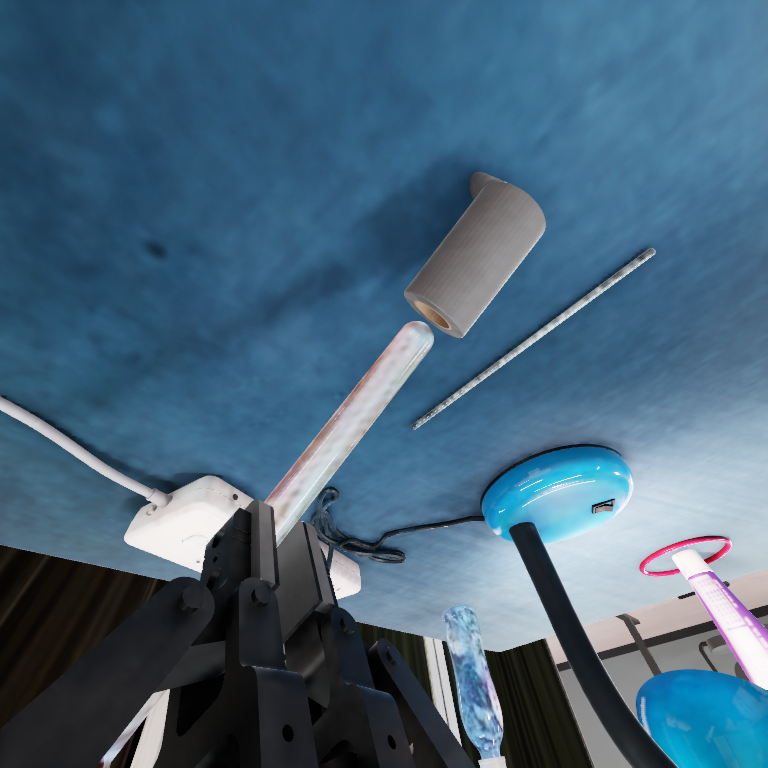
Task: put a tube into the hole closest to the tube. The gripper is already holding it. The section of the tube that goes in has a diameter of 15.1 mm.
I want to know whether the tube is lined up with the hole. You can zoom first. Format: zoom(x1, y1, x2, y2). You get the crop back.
zoom(320, 260, 490, 430)
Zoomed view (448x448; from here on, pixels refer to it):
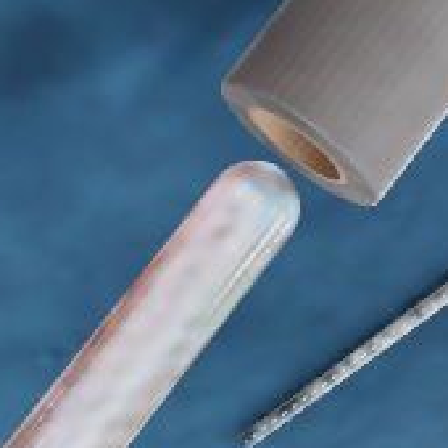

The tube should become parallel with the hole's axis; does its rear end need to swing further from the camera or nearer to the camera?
further

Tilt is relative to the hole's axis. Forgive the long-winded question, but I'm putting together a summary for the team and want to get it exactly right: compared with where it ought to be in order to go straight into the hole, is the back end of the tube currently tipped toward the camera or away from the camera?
Toward
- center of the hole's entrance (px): (297, 146)
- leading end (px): (280, 172)
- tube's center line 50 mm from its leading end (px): (92, 412)
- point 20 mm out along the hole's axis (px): (221, 244)
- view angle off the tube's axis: 71 degrees
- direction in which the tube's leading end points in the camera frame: [0.61, -0.78, 0.12]
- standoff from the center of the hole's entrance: 4 mm
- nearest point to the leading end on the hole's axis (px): (280, 168)
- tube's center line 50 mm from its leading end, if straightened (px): (97, 411)
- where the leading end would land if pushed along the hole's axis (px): (297, 150)
